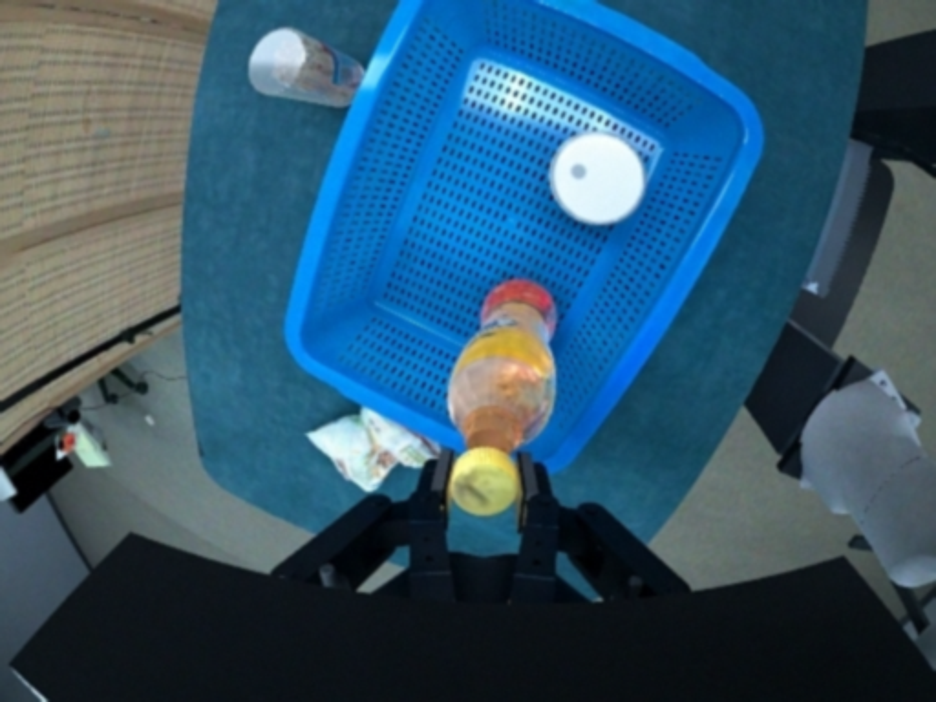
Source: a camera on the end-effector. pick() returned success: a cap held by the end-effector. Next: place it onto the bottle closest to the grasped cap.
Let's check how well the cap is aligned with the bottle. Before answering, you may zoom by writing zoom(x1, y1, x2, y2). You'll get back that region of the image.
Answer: zoom(400, 360, 590, 550)
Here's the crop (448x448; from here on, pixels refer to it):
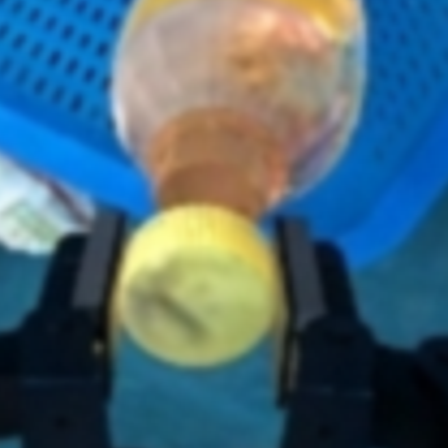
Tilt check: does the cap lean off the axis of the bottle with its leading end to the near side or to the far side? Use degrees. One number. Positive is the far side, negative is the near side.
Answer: 8.6
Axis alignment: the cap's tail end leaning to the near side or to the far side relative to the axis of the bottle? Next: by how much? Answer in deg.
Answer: near side, 8.6 degrees
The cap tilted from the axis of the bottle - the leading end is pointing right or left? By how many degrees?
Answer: left, 6.0 degrees
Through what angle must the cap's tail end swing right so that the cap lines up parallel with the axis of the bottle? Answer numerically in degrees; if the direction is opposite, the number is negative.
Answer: -6.0
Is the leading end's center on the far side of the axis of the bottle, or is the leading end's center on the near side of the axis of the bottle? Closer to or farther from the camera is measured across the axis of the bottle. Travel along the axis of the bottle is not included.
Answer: far side
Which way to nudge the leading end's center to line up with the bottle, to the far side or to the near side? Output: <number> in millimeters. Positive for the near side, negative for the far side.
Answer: 4
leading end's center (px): (198, 269)
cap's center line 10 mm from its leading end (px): (198, 297)
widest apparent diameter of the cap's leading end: 151 px
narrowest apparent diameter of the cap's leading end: 125 px
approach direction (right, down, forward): [0.17, -0.40, 0.90]
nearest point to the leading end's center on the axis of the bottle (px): (198, 252)
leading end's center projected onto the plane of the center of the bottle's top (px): (209, 219)
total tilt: 10.5 degrees
